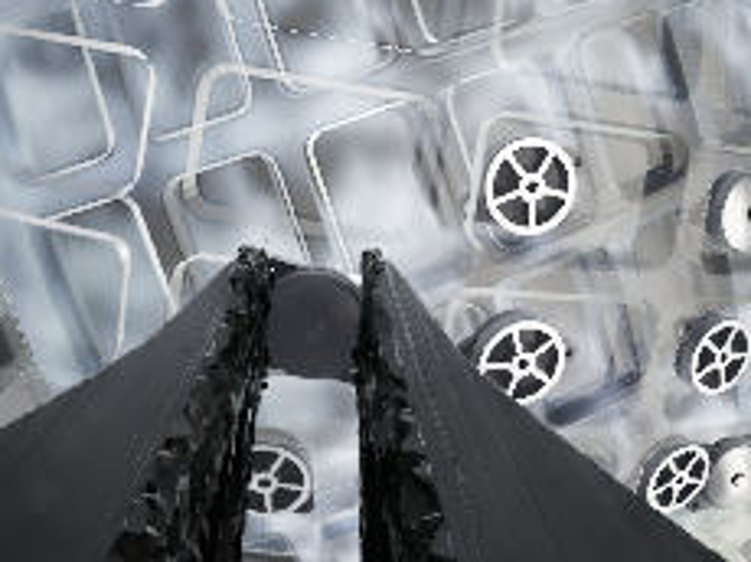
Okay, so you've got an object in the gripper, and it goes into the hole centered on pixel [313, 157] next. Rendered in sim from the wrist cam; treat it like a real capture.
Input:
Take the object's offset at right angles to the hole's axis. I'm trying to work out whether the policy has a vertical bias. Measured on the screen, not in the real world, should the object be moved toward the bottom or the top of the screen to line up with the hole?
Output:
Top
